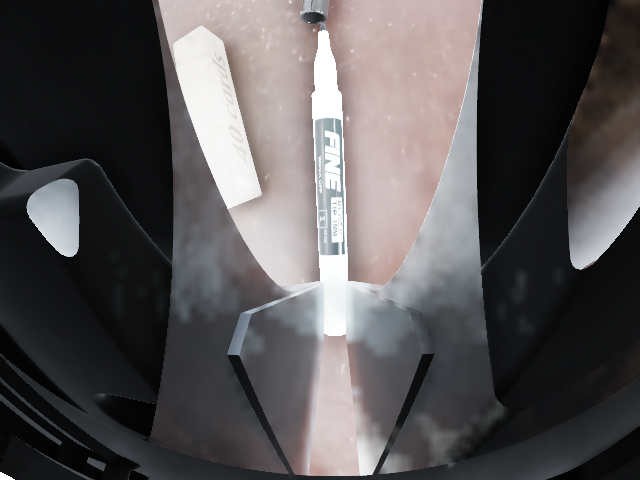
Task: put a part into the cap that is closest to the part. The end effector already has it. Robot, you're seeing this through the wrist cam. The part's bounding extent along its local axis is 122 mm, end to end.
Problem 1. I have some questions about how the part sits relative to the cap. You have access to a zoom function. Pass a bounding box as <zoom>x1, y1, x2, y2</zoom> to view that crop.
<zoom>280, 0, 380, 100</zoom>
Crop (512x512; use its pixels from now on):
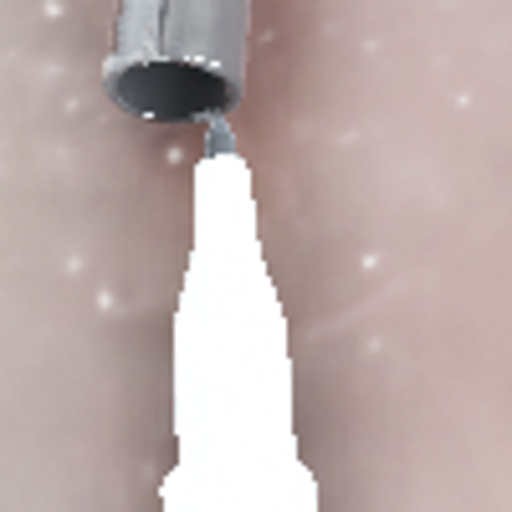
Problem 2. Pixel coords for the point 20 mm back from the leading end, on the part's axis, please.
(230, 325)
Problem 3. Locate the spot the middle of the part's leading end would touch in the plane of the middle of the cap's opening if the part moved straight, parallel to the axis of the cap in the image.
(221, 94)
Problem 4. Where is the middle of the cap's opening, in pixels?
(172, 92)
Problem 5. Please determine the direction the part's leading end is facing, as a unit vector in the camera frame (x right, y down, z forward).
[-0.04, -1.00, -0.05]
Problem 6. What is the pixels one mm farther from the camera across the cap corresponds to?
6.2
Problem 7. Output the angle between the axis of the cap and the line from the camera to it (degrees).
58
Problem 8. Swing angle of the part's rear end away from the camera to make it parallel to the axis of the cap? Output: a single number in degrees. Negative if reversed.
+5
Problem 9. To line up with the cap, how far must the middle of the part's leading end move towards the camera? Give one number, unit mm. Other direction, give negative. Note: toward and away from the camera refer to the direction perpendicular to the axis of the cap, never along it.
0
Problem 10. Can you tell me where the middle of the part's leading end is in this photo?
(218, 117)
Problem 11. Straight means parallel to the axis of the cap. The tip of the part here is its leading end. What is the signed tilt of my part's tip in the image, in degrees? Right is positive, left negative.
-7°
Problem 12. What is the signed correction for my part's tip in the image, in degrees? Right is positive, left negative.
7°
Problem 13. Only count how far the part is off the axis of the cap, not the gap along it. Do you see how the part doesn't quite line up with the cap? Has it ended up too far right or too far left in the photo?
It's ended up too far right.
